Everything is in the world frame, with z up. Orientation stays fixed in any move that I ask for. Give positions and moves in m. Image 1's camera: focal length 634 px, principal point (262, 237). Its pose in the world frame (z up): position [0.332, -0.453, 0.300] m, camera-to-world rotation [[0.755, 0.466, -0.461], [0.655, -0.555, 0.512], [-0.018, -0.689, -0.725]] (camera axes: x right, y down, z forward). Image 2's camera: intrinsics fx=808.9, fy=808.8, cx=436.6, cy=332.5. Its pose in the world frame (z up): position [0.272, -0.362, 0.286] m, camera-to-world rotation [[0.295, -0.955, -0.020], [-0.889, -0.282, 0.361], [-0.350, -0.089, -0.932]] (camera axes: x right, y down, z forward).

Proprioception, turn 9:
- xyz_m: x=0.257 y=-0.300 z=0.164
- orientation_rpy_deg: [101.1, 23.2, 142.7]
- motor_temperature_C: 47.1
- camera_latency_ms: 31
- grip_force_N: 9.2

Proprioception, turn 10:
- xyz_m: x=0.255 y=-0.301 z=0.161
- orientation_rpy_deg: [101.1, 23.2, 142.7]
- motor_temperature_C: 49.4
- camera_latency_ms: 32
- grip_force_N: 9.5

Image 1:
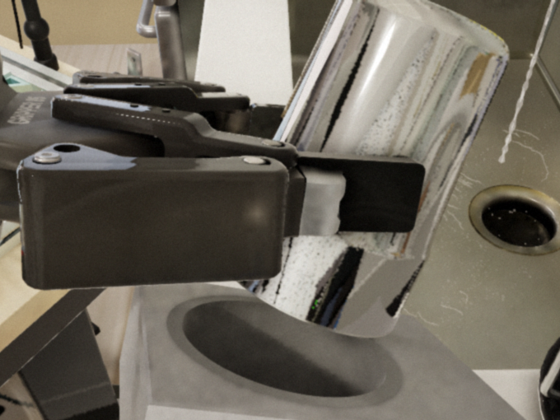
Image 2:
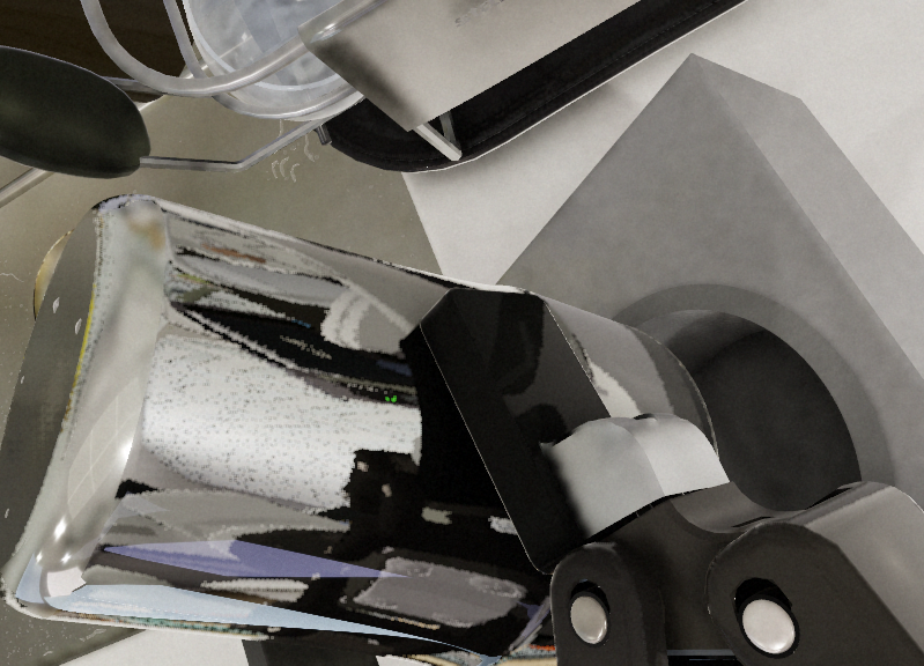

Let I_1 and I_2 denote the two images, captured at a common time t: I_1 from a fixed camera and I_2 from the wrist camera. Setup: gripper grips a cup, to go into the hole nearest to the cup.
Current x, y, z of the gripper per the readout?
x=0.255 y=-0.301 z=0.161
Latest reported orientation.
[101.1, 23.2, 142.7]
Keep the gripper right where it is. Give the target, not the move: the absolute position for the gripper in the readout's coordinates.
x=0.255 y=-0.301 z=0.161
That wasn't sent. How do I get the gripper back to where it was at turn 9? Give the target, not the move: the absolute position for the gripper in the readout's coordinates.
x=0.257 y=-0.300 z=0.164
